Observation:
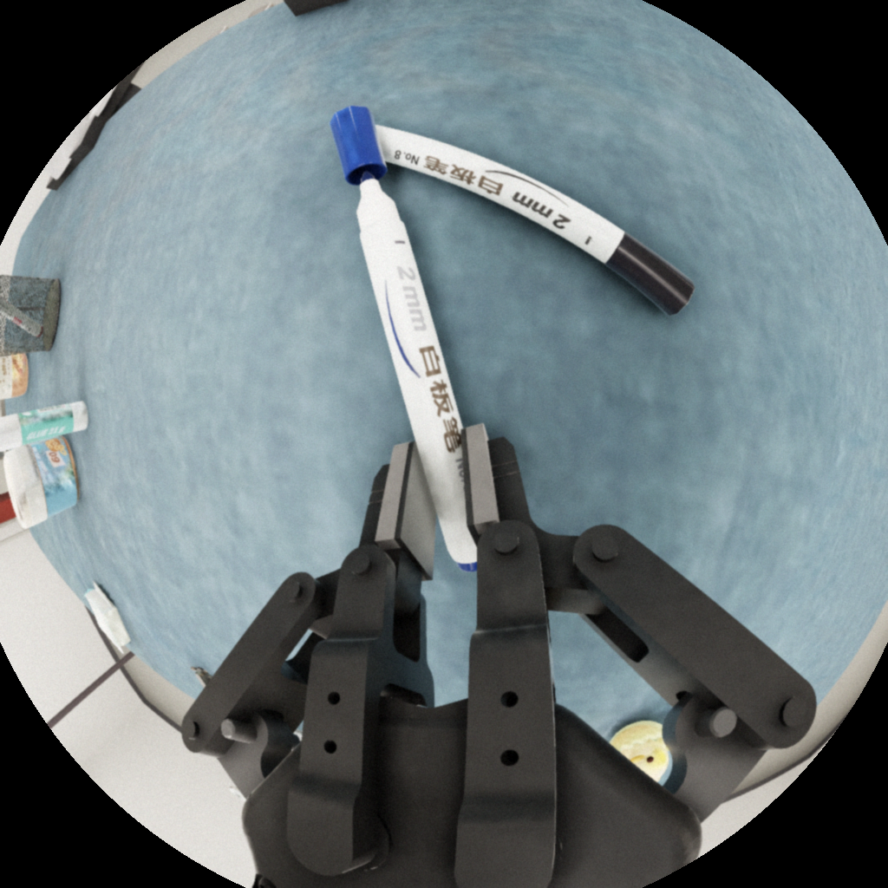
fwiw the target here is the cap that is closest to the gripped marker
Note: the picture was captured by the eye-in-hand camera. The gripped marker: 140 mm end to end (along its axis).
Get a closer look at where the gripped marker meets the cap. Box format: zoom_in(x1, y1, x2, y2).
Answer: zoom_in(300, 130, 430, 260)
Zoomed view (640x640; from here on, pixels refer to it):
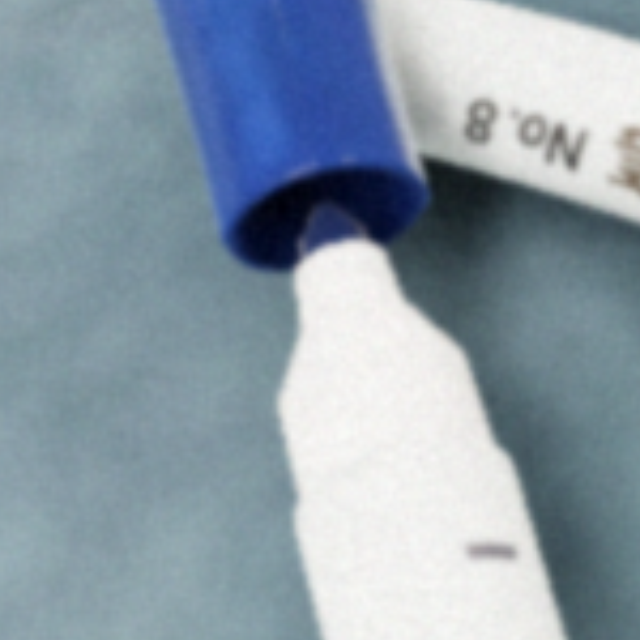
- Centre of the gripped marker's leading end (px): [324, 209]
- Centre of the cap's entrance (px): [326, 220]
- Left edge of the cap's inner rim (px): [237, 246]
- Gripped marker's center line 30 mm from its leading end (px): [416, 542]
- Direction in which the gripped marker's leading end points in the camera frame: [-0.27, -0.95, -0.16]
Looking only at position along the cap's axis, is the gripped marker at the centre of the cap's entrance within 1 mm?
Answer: Yes
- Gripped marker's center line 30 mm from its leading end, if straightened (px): [421, 559]
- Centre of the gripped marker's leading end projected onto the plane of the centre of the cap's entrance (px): [323, 208]
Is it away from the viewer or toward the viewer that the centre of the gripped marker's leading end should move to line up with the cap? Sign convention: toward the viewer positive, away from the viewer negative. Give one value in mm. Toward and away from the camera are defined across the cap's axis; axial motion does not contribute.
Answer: -1.7
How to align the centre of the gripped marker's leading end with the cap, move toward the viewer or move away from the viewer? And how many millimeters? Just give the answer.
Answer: Away, 1.7 mm
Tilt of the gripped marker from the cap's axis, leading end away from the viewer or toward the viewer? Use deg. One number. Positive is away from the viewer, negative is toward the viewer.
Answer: +6
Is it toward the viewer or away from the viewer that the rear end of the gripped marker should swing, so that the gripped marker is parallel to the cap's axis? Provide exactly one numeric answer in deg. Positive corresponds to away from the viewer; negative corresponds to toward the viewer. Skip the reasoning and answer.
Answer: +6
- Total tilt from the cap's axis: 6°
